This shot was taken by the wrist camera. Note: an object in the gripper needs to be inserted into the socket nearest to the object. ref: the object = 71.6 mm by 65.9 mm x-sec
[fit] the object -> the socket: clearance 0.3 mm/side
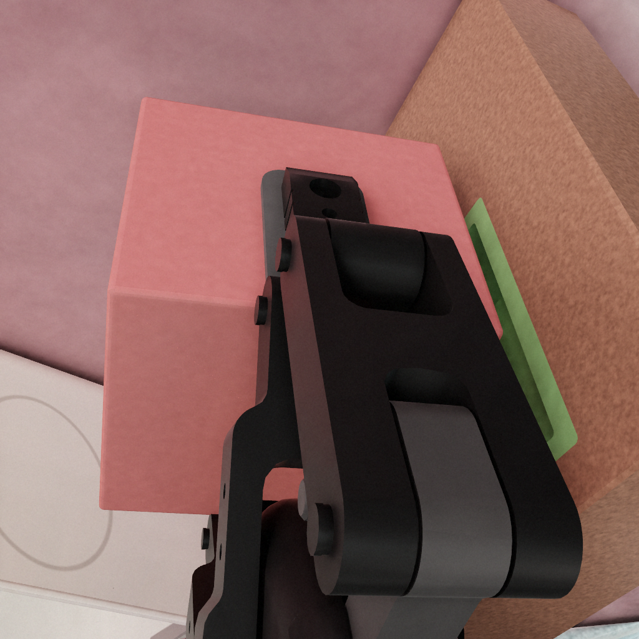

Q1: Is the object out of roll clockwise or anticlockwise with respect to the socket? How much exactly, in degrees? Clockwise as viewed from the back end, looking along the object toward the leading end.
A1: anticlockwise, 1.1°
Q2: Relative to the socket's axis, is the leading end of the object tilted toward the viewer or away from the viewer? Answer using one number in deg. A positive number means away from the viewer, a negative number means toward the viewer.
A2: -9.2
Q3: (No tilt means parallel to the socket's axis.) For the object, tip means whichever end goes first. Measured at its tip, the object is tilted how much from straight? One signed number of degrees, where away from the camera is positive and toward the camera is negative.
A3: -9.2°
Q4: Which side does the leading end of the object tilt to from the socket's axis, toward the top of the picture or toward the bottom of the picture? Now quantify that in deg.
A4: up, 6.6°
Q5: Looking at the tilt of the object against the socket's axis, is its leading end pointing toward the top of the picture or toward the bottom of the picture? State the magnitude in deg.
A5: up, 6.6°
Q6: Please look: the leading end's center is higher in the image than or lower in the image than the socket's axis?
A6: higher
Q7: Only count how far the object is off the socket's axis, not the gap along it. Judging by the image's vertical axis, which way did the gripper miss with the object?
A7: Up
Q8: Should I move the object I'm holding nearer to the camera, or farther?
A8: I should move it farther.
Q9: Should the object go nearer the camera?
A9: No
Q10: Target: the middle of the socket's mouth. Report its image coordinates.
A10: (430, 405)
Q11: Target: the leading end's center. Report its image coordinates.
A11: (417, 335)
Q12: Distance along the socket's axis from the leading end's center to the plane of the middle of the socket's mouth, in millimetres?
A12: 9.9 mm
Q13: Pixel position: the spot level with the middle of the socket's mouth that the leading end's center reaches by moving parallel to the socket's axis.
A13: (450, 343)
